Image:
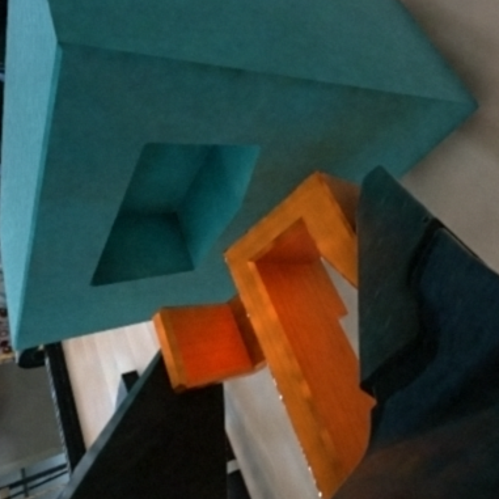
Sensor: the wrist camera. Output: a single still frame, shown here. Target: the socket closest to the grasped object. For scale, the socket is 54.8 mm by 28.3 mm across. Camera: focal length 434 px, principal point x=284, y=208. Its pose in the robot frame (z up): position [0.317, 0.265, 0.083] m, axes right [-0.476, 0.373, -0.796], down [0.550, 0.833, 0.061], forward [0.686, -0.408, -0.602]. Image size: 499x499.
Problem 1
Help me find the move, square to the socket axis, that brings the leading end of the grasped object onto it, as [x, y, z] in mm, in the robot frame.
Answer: [7.9, 0.0, 13.1]

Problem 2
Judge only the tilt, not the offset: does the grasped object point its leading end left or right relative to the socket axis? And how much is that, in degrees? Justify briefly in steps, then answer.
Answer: Leading end at x=262, y=254
30 mm back along its center line: x=324, y=392
If it were straight, that would be at x=319, y=394
The difference has a component of 5.2 px right
At about 5.37 px/mm, that's 5.2 / 5.37 = 1.0 mm
Its rear end leans asin(1.0 / 30) = 2° that way, so its leading end points left
Answer: 2° left

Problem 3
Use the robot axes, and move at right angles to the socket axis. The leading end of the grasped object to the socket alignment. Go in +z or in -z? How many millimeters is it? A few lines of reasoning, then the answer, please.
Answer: Move right ≈ -15.3 mm, along [-0.51, 0.00, -0.86]
Move away from the camera ≈ 0.0 mm, along [0.86, 0.00, -0.51]
z: -15.3 × -0.86 + 0.0 × -0.51 = 13.2 mm
Answer: 13.2 mm +z

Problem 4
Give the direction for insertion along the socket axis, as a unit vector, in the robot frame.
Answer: [0.00, -1.00, 0.00]

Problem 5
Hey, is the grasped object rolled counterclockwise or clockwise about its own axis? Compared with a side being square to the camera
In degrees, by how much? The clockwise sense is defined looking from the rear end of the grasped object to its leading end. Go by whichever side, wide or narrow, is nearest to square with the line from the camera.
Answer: 35° counterclockwise

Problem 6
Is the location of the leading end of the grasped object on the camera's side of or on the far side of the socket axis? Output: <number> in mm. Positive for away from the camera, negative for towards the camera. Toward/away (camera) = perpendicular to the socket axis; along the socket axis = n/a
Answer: 0.0

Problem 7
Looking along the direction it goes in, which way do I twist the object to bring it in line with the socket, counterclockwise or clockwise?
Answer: Twist it 18° counterclockwise.

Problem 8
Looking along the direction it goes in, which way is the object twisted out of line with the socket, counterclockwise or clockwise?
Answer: It's twisted 18° clockwise out of line.

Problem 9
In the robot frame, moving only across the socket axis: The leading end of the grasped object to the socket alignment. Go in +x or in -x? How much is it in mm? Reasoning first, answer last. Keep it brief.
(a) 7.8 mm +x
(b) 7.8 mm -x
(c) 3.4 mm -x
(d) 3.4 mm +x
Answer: Move right ≈ -15.3 mm, along [-0.51, 0.00, -0.86]
Move away from the camera ≈ 0.0 mm, along [0.86, 0.00, -0.51]
x: -15.3 × -0.51 + 0.0 × 0.86 = 7.8 mm
Answer: a

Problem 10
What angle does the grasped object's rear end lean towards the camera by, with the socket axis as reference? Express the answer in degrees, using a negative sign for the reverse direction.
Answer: +3
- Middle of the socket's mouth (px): x=176, y=224
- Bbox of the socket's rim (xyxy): [92, 143, 257, 286]
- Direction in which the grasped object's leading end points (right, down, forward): [-0.40, -0.80, 0.44]
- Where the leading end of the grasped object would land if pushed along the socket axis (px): x=241, y=201
